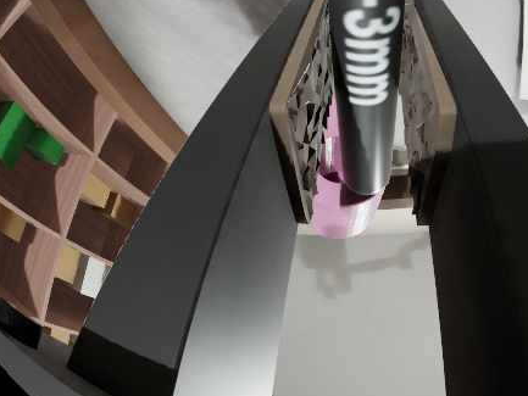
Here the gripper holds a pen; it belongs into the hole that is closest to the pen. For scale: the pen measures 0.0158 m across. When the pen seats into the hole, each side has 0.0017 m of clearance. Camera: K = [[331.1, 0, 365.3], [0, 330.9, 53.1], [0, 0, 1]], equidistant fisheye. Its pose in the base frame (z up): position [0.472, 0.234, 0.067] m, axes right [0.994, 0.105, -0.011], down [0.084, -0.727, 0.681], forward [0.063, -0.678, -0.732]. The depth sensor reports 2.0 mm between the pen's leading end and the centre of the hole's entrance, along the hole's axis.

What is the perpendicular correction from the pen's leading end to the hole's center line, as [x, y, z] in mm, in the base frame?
[-9.2, -0.1, -7.7]
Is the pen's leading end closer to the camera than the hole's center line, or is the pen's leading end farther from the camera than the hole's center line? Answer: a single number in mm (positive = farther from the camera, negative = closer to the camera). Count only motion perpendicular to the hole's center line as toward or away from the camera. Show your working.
Leading end at (366, 177), hole at (340, 158)
Gap along the axis ≈ 2.0 mm
Pushed straight in, it lands at (366, 179)
Its miss has a component of 17.0 px closer to the camera
Scale that way ≈ 2.52 px/mm
Offset = 17.0 / 2.52 = 6.7 mm
Answer: -6.7
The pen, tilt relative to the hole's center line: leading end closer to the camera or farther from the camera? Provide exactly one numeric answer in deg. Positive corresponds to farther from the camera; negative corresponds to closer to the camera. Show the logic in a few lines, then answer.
Leading end at (366, 177)
50 mm back along its center line: (366, 59)
If it were straight, that would be at (389, 77)
The difference has a component of 16.1 px farther from the camera
At about 3.15 px/mm, that's 16.1 / 3.15 = 5.1 mm
Its tail end leans asin(5.1 / 50) = 6° that way, so its leading end points closer to the camera
Answer: -6
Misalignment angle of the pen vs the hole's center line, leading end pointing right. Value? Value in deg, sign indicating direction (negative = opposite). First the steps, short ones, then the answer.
Leading end at (366, 177)
50 mm back along its center line: (366, 59)
If it were straight, that would be at (389, 77)
The difference has a component of 24.7 px left
At about 4.46 px/mm, that's 24.7 / 4.46 = 5.5 mm
Its tail end leans asin(5.5 / 50) = 6° that way, so its leading end points right
Answer: 6
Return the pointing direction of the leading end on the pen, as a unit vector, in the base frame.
[0.11, -0.99, 0.11]
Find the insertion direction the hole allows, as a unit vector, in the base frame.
[0.01, -1.00, 0.00]
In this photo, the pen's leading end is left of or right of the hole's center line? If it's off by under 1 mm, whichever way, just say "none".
Right
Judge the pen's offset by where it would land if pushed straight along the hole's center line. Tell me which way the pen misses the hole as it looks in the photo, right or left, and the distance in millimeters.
Right, 9.9 millimeters
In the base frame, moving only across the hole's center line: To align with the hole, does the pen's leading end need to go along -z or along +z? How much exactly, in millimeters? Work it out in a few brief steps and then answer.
Move right ≈ -9.9 mm, along [1.00, 0.01, 0.10]
Move farther from the camera ≈ 6.8 mm, along [0.10, 0.00, -1.00]
z: -9.9 × 0.1 + 6.8 × -1.0 = -7.8 mm
Answer: 7.8 mm -z
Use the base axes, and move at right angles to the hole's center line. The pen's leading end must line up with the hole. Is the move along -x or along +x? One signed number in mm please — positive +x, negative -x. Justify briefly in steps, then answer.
Move right ≈ -9.9 mm, along [1.00, 0.01, 0.10]
Move farther from the camera ≈ 6.8 mm, along [0.10, 0.00, -1.00]
x: -9.9 × 1.0 + 6.8 × 0.1 = -9.2 mm
Answer: -9.2
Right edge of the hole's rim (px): (367, 162)
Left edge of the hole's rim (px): (313, 154)
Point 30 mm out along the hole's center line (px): (344, 107)
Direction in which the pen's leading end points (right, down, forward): [0.00, 0.80, 0.59]
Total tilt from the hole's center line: 9°
